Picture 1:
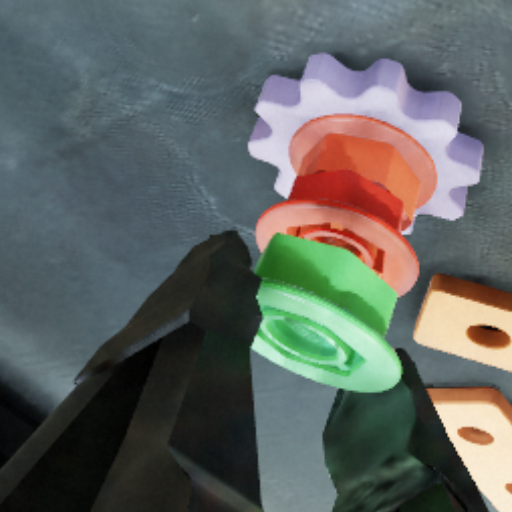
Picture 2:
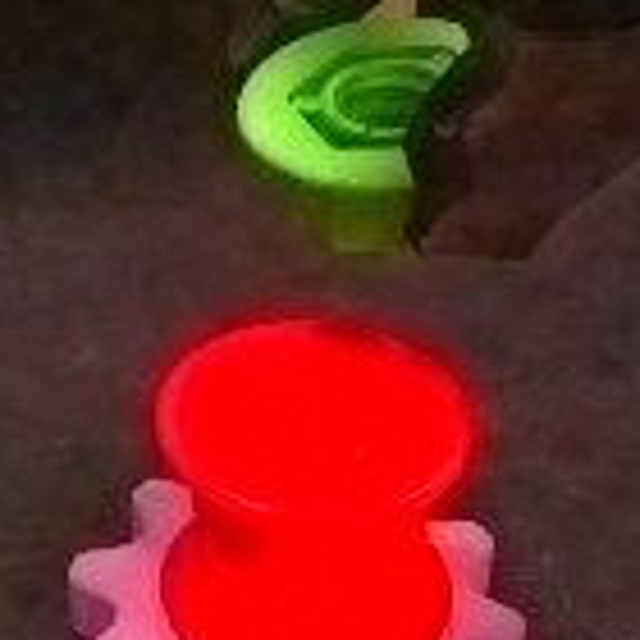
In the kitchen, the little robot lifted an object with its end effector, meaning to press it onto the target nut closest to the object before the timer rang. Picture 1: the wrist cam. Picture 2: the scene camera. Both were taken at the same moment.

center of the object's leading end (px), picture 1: (326, 275)
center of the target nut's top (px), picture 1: (334, 257)
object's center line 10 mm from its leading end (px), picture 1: (306, 327)
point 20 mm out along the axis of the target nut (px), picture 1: (310, 347)
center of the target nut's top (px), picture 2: (315, 411)
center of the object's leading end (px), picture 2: (397, 187)
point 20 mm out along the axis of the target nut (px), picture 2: (327, 258)
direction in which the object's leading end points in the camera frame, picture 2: [-0.05, 0.78, 0.63]
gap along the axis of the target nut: 17 mm
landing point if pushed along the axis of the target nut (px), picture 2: (384, 308)
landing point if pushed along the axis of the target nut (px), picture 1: (347, 198)
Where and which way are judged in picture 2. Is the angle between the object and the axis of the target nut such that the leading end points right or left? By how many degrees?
right, 8°
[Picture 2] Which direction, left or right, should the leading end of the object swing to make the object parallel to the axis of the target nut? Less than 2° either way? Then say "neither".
left
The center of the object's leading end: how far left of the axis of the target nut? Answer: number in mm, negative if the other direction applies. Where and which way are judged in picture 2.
-7
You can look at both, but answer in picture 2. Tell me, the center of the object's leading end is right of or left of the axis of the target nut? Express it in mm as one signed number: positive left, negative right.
-7
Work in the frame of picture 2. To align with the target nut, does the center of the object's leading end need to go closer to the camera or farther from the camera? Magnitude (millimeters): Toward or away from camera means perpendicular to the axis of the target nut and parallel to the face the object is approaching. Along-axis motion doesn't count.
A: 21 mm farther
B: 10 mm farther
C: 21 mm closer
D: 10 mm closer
C
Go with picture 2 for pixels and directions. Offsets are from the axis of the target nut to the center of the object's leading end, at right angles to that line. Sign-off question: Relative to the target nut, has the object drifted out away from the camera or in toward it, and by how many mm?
Out away from the camera, 21 mm
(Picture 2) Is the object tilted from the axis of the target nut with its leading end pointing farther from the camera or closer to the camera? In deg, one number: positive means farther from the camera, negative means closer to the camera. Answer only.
5
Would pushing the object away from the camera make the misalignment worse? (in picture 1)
No
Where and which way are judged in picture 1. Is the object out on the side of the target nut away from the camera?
No
